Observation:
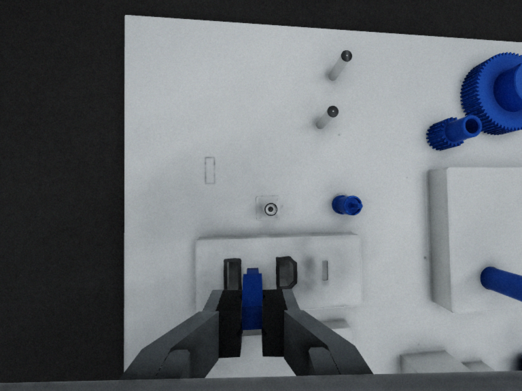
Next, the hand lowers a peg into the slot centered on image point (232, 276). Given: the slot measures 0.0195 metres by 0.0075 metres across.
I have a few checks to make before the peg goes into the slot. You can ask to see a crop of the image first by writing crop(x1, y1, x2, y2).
crop(220, 240, 320, 340)
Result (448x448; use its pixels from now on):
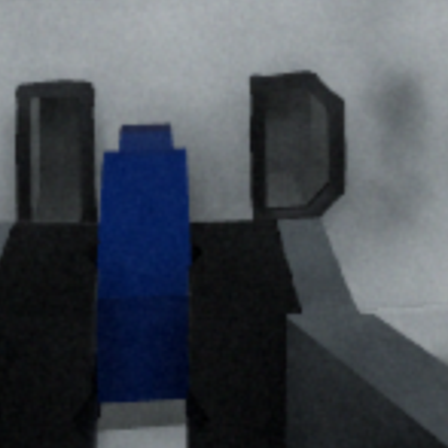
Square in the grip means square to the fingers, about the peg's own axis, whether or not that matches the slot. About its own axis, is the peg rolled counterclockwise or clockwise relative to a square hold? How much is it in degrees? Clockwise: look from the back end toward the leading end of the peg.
Counterclockwise, 2°
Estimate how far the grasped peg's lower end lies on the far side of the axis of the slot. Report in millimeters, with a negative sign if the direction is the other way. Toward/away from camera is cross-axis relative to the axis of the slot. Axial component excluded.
-4.2
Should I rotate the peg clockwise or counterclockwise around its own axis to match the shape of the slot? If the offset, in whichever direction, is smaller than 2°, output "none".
none
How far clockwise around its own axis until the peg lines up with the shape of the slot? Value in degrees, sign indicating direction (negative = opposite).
0
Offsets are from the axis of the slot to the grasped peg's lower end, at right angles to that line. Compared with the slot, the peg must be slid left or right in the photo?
Left
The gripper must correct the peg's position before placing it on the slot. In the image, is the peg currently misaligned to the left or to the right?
To the right
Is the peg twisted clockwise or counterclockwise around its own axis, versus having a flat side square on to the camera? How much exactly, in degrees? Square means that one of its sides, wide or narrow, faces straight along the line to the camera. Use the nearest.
Counterclockwise, 2°
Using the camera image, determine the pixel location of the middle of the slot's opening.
(55, 161)
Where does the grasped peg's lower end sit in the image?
(147, 195)
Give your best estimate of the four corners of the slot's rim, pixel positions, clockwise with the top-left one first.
(29, 97), (80, 95), (81, 225), (31, 228)
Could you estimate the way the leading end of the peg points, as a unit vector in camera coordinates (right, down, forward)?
[-0.04, 0.00, 1.00]
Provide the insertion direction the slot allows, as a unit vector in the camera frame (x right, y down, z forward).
[-0.08, 0.02, 1.00]
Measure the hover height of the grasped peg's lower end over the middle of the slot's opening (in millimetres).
17.4 mm
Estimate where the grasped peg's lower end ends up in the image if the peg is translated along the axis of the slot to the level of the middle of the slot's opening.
(143, 136)
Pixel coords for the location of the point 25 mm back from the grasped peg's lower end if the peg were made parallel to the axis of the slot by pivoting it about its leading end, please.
(155, 332)
